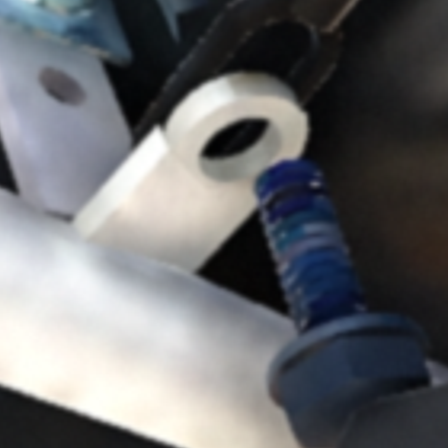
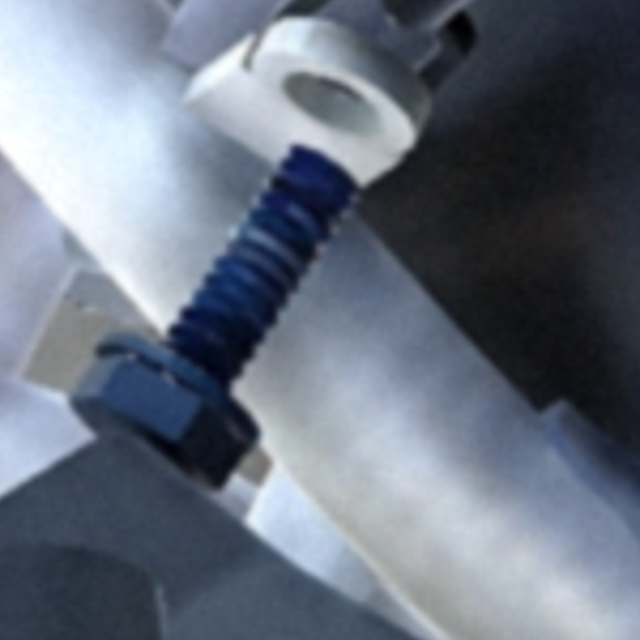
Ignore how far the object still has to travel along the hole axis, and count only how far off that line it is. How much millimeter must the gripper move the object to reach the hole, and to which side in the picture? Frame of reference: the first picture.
2.2 mm to the left
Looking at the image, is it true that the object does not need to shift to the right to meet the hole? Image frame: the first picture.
Yes
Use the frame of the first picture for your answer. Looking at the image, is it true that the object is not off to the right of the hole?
No
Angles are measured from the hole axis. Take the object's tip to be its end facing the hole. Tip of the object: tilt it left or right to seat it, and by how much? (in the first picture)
Left by 8°
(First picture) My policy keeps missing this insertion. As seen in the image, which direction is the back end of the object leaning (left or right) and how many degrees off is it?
Left, 8 degrees
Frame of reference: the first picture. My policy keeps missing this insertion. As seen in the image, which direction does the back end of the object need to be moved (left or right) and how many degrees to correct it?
Right, 8 degrees
